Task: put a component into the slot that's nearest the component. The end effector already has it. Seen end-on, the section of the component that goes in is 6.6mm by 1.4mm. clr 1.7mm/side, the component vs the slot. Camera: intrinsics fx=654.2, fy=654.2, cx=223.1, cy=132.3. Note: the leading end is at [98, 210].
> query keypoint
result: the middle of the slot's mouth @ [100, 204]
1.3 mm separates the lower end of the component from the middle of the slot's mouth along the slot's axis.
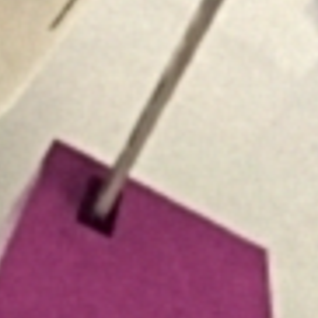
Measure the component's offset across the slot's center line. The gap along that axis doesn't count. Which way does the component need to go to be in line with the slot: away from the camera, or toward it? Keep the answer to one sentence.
It needs to go away from the camera.

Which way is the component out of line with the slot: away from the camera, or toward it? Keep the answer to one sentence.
It is out of line toward the camera.

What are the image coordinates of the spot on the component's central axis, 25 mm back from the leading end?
[191, 38]

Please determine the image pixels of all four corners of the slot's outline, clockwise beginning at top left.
[90, 173], [123, 190], [111, 239], [74, 221]

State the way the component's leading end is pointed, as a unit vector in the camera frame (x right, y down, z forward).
[-0.47, 0.75, 0.47]

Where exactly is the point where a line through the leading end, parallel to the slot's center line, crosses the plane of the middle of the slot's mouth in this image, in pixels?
[93, 217]

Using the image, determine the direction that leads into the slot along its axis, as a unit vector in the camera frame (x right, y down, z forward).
[-0.55, 0.72, 0.42]

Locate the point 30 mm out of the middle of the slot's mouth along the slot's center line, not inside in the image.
[236, 10]

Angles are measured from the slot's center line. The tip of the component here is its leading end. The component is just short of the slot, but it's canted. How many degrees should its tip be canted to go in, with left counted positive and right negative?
+5°

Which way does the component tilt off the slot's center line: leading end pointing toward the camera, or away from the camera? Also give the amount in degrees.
away, 3°

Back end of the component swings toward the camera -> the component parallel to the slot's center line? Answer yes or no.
no
